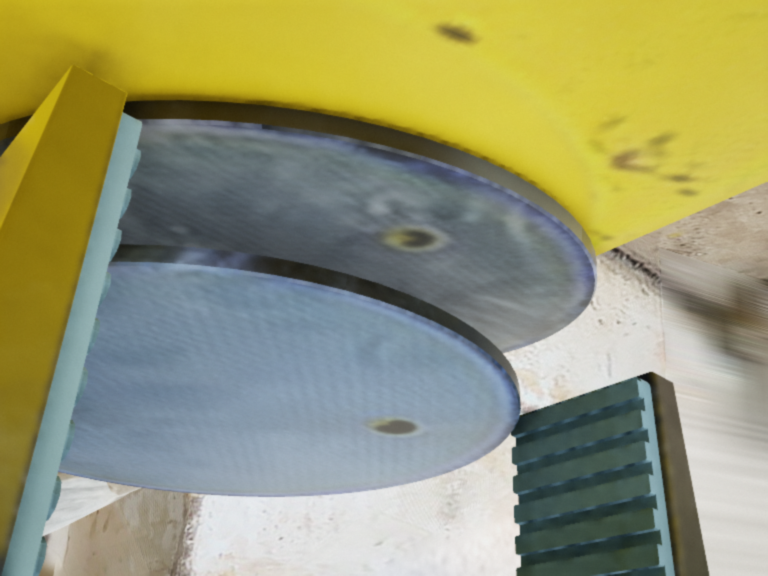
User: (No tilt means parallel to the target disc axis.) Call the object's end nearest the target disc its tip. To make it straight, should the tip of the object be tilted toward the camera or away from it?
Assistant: The tip should be tilted 9° toward the camera.
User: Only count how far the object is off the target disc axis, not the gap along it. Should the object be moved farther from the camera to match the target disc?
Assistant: No
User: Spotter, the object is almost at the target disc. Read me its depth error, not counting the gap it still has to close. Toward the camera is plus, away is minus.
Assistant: -11.3 mm
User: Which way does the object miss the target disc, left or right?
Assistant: left
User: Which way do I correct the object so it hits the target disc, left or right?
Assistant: right
